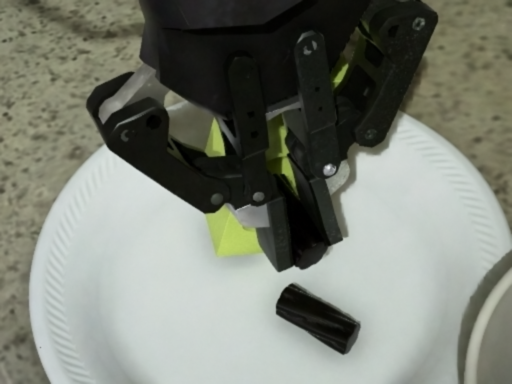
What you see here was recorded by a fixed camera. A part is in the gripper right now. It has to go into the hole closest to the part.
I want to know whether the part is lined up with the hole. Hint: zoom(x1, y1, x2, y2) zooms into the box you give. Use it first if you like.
zoom(190, 120, 360, 290)
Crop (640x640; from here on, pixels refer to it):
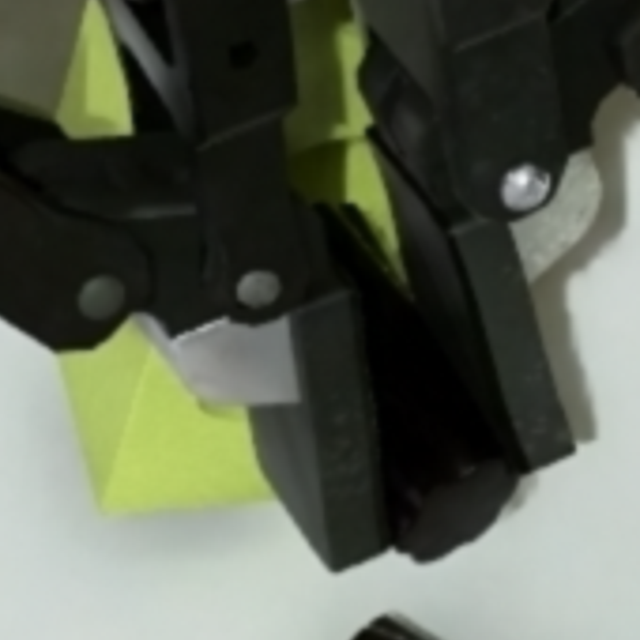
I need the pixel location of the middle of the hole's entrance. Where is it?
(332, 190)
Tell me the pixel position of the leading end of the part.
(297, 243)
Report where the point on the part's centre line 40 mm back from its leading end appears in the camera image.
(461, 504)
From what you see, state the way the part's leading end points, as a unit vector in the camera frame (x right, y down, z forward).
[-0.44, -0.71, 0.55]
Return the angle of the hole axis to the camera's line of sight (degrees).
54°
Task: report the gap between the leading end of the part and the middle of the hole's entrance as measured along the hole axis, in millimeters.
6 mm
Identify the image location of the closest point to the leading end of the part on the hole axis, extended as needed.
(344, 228)
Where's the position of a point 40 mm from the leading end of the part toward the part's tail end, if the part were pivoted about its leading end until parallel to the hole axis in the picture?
(387, 529)
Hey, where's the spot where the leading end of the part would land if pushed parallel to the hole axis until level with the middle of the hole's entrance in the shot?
(284, 204)
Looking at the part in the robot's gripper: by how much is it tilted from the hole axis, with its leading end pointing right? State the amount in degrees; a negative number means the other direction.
-12
